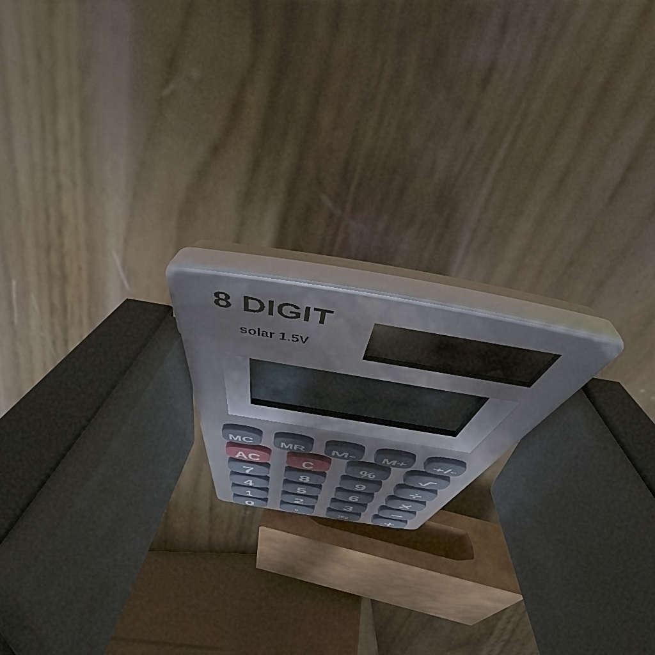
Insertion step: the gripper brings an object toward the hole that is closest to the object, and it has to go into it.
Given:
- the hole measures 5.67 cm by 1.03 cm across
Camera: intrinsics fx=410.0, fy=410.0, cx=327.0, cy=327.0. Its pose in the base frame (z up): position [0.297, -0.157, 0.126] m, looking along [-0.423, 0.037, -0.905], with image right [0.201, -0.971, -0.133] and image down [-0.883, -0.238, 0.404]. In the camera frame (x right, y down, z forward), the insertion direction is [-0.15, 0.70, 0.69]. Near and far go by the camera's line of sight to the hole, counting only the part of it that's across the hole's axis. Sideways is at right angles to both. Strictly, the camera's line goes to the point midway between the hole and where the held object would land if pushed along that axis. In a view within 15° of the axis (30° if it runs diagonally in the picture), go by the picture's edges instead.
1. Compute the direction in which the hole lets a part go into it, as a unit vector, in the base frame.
[-0.95, 0.00, -0.32]
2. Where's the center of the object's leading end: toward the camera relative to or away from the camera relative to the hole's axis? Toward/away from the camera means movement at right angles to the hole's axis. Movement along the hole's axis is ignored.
Toward
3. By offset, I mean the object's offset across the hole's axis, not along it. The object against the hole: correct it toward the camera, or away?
away
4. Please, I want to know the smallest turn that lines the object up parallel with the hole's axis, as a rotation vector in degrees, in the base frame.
[0, 6, 0]
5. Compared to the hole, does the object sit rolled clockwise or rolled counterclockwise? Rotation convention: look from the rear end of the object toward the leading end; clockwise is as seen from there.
Counterclockwise
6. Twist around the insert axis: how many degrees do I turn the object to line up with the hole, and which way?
6°, clockwise
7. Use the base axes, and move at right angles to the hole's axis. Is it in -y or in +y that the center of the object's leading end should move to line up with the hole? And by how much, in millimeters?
26 mm -y
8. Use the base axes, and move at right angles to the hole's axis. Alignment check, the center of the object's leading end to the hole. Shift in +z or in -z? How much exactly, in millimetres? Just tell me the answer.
9 mm -z
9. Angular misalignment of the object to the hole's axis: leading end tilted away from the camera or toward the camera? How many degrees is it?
5° away
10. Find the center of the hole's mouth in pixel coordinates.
[389, 526]
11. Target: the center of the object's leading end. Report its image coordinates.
[318, 505]
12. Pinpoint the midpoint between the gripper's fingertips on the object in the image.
[358, 413]
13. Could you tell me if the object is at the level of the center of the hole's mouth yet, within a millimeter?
No
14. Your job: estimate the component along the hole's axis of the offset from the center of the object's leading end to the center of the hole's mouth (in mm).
24
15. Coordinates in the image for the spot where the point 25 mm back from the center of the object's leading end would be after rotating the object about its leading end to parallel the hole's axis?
[331, 462]
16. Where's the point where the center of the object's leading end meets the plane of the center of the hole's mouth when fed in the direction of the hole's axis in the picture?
[308, 535]
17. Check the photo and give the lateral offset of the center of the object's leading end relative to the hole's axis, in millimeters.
27
